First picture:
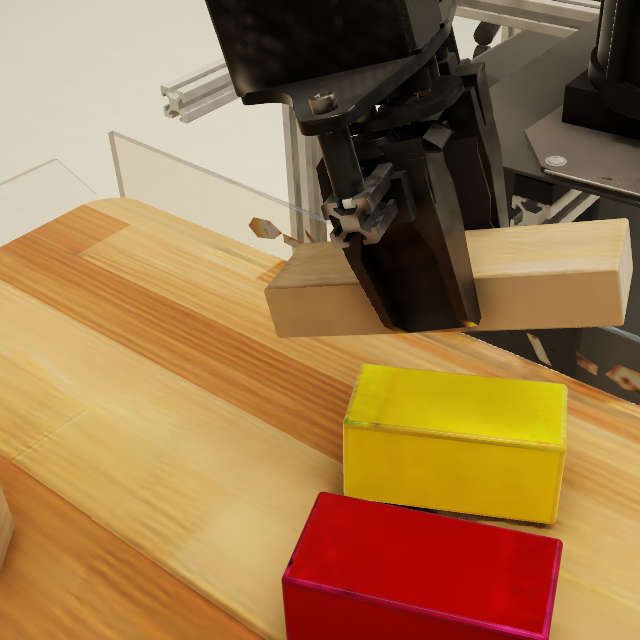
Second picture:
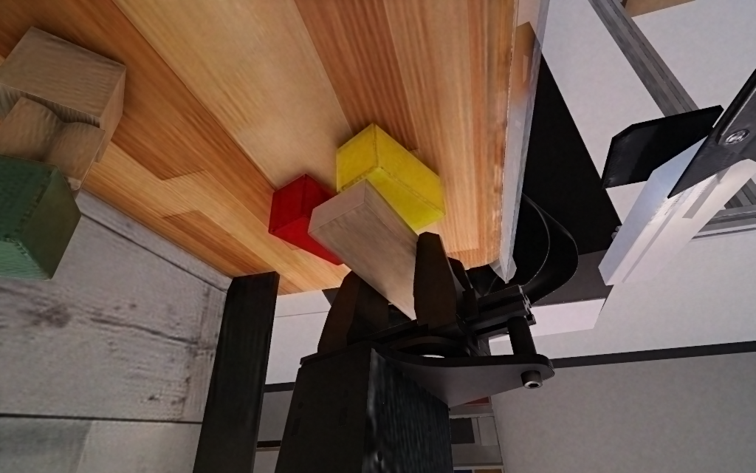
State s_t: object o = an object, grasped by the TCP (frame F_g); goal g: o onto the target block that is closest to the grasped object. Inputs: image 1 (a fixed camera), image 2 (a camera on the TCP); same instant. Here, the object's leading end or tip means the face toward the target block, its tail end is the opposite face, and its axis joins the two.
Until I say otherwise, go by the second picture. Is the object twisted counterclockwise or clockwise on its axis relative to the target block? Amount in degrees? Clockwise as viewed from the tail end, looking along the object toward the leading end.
clockwise, 6.4°

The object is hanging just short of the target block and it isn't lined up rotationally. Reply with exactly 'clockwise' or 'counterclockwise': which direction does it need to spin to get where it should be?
counterclockwise

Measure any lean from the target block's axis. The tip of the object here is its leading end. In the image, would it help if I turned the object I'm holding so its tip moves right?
No

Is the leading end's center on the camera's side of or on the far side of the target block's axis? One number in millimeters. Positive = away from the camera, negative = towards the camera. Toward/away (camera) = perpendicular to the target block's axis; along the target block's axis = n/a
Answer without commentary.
-4

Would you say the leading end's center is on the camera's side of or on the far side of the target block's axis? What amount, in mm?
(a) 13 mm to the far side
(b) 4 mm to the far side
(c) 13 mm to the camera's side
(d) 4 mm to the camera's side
d

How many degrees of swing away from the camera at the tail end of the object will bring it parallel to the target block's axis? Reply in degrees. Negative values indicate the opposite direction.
13.8
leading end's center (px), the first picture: (450, 305)
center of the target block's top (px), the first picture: (457, 401)
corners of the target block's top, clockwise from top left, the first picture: (360, 360), (568, 381), (567, 449), (341, 423)
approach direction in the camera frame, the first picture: [0.05, 0.81, 0.58]
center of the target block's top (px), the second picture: (395, 206)
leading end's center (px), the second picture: (399, 253)
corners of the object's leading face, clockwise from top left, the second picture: (312, 208), (366, 177), (467, 289), (421, 305)
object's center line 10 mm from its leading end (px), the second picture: (399, 270)
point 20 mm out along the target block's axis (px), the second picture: (397, 238)
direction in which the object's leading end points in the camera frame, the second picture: [0.02, -0.72, 0.69]
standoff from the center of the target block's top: 30 mm
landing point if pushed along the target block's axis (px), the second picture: (394, 201)
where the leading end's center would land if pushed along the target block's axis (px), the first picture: (446, 395)

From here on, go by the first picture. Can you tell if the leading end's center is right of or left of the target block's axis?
left

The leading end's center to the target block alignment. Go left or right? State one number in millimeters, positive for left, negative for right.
-3
